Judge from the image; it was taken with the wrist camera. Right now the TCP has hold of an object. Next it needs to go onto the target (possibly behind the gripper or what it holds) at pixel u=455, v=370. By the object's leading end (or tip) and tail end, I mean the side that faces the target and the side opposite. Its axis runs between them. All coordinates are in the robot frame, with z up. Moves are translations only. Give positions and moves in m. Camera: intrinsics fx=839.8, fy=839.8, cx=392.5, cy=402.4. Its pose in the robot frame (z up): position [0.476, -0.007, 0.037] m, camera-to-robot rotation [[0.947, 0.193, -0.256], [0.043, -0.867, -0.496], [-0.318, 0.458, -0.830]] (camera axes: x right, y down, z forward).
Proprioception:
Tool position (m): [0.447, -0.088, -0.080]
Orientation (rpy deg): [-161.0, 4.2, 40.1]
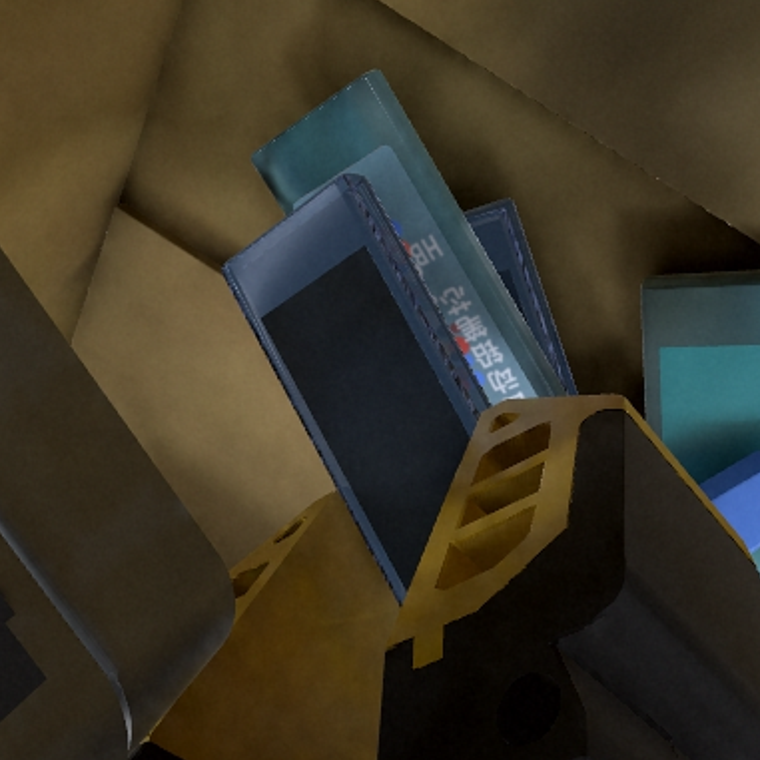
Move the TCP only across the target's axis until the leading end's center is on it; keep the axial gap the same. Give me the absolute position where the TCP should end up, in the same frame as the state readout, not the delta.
[0.443, -0.083, -0.080]
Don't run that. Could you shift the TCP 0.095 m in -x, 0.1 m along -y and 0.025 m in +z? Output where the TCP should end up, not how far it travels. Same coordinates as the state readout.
[0.352, -0.188, -0.055]
